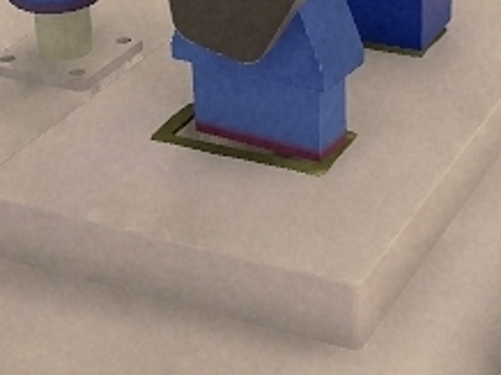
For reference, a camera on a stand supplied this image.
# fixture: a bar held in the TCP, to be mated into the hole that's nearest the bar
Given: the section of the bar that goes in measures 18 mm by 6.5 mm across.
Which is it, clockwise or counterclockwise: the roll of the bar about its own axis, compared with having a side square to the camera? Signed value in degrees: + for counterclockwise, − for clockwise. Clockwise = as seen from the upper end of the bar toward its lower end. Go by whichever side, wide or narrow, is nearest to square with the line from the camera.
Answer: -33
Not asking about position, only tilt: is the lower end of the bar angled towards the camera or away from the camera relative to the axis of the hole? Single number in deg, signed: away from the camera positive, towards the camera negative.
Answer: -1
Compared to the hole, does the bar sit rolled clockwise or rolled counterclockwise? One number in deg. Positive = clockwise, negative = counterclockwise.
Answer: 5
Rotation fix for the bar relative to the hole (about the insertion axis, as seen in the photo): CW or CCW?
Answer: CCW
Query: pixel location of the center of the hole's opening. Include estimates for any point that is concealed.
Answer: (252, 135)
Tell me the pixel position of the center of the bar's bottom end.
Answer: (270, 135)
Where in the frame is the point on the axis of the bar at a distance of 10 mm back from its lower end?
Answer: (267, 61)
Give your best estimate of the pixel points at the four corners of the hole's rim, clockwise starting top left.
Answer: (168, 134), (198, 109), (336, 136), (310, 164)
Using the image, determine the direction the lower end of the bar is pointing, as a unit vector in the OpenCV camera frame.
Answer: [0.02, 0.90, 0.44]
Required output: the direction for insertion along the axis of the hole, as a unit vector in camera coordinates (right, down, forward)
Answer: [0.01, 0.89, 0.45]
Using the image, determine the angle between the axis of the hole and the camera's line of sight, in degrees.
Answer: 62°
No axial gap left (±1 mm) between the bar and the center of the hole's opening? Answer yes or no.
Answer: Yes
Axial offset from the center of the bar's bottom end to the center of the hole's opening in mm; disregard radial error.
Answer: 0 mm
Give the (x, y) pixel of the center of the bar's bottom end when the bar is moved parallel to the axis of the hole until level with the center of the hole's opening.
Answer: (270, 139)
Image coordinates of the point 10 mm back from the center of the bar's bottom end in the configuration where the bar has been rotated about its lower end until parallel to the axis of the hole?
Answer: (267, 61)
